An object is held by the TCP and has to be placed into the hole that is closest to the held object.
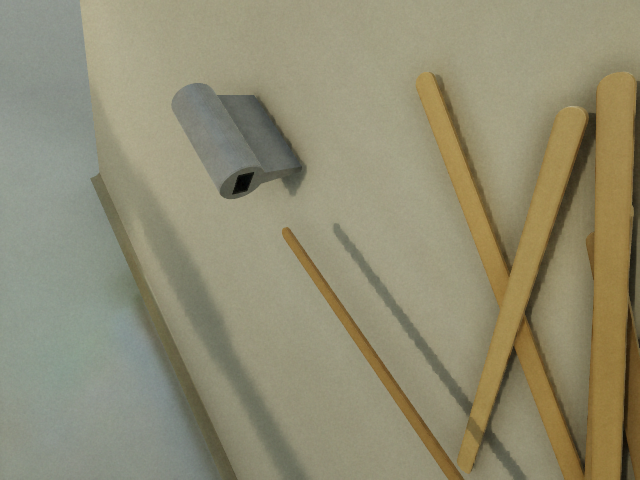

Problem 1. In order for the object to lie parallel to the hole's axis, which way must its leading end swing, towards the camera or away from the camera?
Towards
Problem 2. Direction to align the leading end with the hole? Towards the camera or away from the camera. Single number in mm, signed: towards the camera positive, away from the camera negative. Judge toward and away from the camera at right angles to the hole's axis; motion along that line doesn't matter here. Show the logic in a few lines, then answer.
Leading end at [283, 228], hole at [242, 183]
Gap along the axis ≈ 22.1 mm
Pushed straight in, it lands at [251, 177]
Its miss has a component of 1.2 px towards the camera
Scale that way ≈ 1.51 px/mm
Offset = 1.2 / 1.51 = 0.8 mm
Final answer: -0.8
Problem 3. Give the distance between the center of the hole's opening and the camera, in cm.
12.7 cm
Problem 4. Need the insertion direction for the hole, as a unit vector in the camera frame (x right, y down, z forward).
[-0.52, -0.81, 0.28]
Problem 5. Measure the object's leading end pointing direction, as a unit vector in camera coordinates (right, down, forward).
[-0.55, -0.77, 0.32]
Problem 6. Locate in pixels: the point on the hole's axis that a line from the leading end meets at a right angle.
[274, 235]
